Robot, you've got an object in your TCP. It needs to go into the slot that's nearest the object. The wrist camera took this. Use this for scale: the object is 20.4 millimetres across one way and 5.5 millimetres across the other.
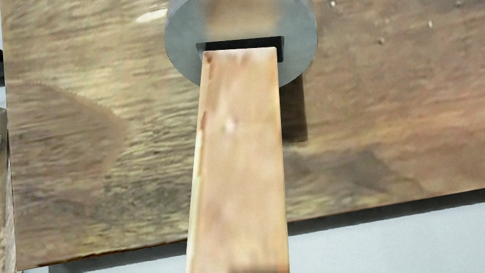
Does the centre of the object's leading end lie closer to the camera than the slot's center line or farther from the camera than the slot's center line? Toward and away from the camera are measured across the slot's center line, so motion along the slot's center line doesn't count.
Closer
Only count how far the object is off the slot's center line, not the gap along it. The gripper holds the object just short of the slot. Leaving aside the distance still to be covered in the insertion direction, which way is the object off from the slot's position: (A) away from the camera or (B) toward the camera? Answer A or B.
B
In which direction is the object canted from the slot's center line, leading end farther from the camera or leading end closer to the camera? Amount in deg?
Closer, 1°
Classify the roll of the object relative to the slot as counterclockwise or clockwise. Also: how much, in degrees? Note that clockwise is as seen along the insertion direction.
Clockwise, 1°
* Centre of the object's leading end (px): (240, 55)
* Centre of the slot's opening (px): (241, 53)
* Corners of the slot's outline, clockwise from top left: (194, 43), (284, 35), (283, 62), (203, 68)
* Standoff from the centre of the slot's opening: 5.2 mm
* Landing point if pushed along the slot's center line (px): (240, 41)
